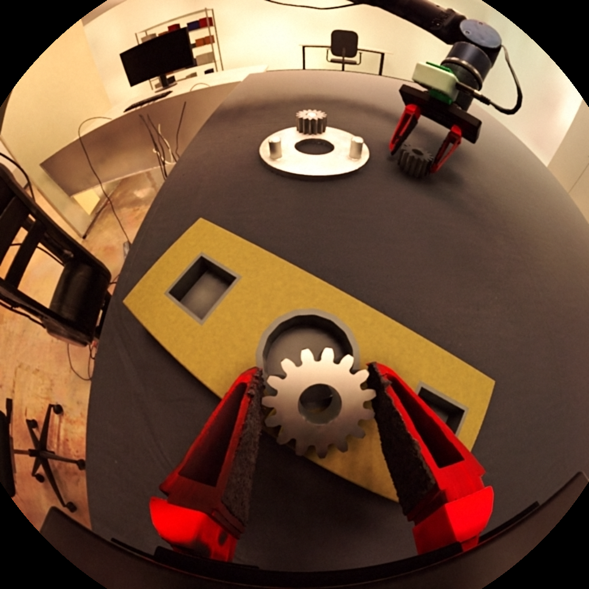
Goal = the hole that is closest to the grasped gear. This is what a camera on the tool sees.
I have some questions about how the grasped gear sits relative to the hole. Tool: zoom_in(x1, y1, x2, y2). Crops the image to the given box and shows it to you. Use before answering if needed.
zoom_in(210, 220, 530, 540)
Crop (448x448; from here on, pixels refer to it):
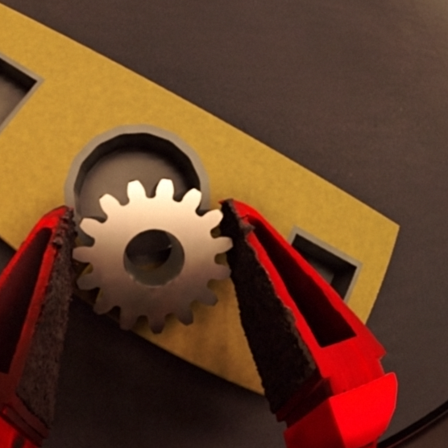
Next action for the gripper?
Tilt the grasped gear's rear end 9 deg toward the top of the picture, pivoting on its leading end. Move the grasped gear 3 mm to the left and 20 mm toward the top of the picture. Then slide it straight in.
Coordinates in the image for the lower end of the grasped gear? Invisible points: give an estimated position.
(148,247)
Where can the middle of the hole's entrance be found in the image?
(137,191)
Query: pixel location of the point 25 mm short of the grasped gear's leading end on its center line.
(154,258)
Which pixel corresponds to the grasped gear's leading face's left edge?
(83,247)
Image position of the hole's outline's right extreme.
(201,189)
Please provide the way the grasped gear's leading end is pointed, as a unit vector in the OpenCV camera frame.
[0.03, 0.31, 0.95]
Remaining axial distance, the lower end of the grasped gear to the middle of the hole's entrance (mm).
Can't tell exactly from nearly end-on: probably 0 to 13 mm. A look from the side would settle it.
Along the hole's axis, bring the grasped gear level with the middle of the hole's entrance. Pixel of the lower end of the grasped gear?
(147,248)
